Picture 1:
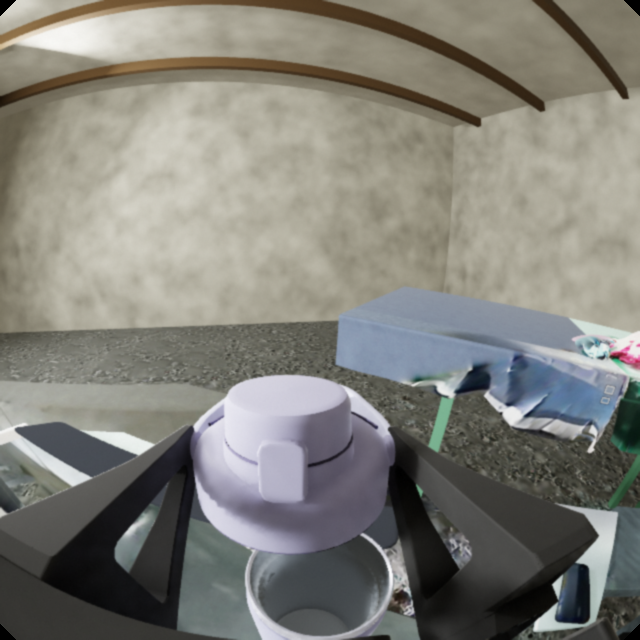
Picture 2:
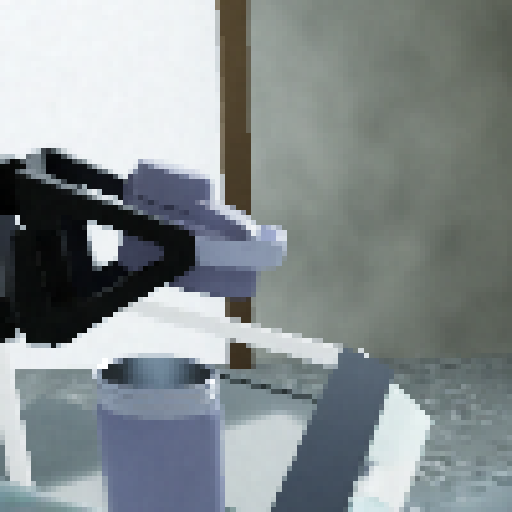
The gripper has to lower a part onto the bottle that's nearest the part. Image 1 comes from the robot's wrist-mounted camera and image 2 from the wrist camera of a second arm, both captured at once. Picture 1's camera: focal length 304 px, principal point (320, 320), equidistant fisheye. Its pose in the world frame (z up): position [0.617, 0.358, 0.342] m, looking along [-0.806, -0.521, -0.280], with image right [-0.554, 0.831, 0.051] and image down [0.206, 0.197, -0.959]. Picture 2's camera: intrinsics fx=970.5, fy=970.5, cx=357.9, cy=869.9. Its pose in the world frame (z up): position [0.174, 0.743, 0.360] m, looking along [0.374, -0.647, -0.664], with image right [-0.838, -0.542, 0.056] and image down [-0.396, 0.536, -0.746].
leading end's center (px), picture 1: (292, 487)
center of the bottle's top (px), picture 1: (320, 574)
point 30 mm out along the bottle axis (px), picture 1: (324, 541)
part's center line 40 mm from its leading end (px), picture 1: (289, 391)
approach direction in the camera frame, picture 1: [-0.05, 0.96, 0.28]
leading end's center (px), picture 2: (187, 277)
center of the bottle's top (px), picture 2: (156, 371)
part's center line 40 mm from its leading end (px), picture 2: (197, 184)
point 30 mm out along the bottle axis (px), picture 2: (151, 306)
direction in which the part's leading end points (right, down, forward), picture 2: [-0.23, 0.75, 0.62]
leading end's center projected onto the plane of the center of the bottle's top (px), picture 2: (192, 366)
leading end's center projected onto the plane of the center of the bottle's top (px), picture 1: (292, 542)
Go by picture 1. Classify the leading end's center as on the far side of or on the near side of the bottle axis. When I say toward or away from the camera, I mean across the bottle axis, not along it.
far side
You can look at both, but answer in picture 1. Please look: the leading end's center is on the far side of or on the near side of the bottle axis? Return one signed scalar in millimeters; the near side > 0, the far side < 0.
-17.3
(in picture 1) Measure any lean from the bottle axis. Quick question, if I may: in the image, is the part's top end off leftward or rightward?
It is off 2.2° leftward.
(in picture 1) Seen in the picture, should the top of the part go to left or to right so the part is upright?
right
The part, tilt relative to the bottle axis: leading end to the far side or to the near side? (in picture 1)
near side
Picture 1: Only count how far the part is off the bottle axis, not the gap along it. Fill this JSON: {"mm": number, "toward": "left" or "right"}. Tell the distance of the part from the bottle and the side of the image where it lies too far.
{"mm": 12.9, "toward": "left"}
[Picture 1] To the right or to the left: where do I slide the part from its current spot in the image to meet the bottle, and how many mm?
To the right, 12.9 mm
